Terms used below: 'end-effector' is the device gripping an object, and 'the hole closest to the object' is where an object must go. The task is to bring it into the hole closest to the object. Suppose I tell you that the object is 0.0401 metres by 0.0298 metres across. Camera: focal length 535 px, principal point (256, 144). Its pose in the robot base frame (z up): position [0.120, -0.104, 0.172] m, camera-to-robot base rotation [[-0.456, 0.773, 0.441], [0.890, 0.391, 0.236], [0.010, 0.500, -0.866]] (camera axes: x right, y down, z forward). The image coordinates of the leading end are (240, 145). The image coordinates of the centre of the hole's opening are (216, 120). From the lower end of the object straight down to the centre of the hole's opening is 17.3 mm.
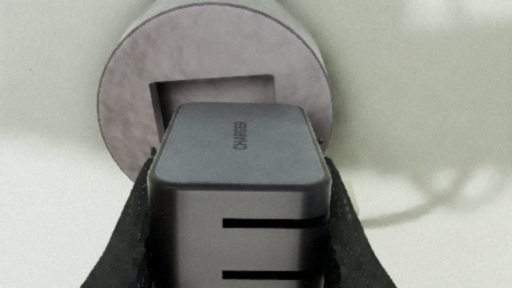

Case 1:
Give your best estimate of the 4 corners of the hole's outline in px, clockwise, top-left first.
(148, 82), (273, 73), (278, 155), (163, 163)
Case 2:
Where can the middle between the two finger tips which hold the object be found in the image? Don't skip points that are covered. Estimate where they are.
(239, 160)
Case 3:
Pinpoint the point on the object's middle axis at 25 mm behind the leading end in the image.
(239, 174)
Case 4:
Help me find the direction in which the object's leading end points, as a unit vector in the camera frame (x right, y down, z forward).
[-0.02, -0.34, 0.94]
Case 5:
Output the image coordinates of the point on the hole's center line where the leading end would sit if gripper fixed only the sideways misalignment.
(213, 144)
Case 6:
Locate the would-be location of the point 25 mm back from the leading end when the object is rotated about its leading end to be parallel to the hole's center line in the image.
(238, 188)
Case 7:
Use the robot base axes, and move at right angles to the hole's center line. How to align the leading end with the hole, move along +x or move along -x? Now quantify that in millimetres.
4.0 mm +x
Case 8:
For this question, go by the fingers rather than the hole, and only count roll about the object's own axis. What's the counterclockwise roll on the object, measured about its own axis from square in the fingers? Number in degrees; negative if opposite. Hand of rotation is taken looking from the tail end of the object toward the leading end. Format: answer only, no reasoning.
-1
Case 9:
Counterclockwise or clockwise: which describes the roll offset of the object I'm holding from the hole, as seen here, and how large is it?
Clockwise, 6°.
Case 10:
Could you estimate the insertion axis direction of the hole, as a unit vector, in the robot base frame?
[0.00, 0.00, -1.00]
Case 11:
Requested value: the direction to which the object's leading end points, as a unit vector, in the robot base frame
[0.17, 0.07, -0.98]
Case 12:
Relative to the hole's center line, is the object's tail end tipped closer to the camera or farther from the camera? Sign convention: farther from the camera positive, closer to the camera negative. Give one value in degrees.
-10
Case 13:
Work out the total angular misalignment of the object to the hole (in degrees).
10
